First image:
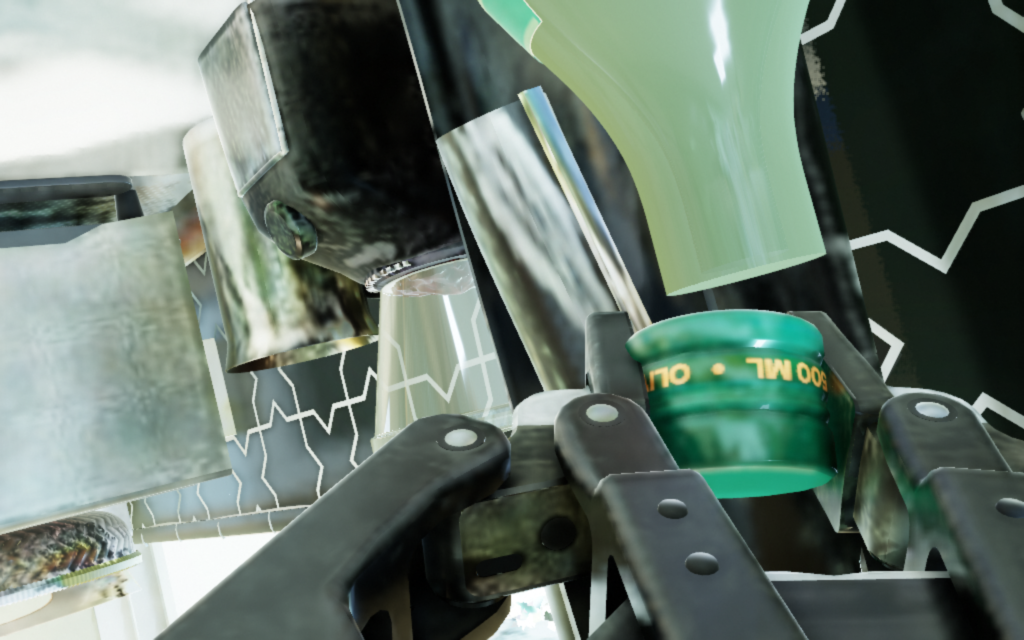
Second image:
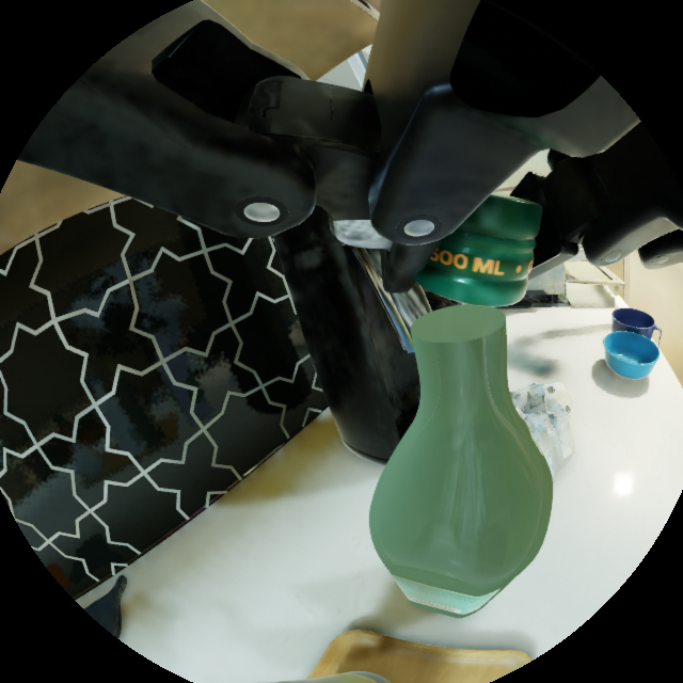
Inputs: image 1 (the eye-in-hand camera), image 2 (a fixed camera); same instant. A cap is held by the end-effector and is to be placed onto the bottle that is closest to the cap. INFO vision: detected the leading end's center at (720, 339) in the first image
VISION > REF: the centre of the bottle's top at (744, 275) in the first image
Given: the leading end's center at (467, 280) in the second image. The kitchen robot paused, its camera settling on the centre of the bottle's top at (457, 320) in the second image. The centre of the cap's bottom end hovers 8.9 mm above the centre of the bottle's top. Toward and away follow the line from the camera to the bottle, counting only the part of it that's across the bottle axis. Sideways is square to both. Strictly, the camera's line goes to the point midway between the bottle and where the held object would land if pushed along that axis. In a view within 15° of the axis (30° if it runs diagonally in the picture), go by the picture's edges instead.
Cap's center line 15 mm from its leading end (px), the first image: (727, 431)
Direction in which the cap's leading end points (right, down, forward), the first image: [-0.01, -0.94, 0.33]
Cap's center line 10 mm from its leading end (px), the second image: (472, 243)
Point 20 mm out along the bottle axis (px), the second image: (443, 242)
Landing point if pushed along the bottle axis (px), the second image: (472, 312)
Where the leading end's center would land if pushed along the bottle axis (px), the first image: (706, 286)
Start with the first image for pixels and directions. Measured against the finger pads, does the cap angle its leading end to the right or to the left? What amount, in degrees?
0°
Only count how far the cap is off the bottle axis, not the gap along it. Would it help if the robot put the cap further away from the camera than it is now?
No
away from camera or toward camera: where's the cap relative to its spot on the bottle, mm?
away from camera, 1.6 mm
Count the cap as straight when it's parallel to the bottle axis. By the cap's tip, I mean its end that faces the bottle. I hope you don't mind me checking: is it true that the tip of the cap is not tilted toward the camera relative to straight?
Yes
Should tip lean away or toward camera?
toward
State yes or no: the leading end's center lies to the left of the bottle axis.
Yes
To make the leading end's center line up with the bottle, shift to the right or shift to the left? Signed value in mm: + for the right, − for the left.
6.3
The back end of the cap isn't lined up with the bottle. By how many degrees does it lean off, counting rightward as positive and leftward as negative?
-9°
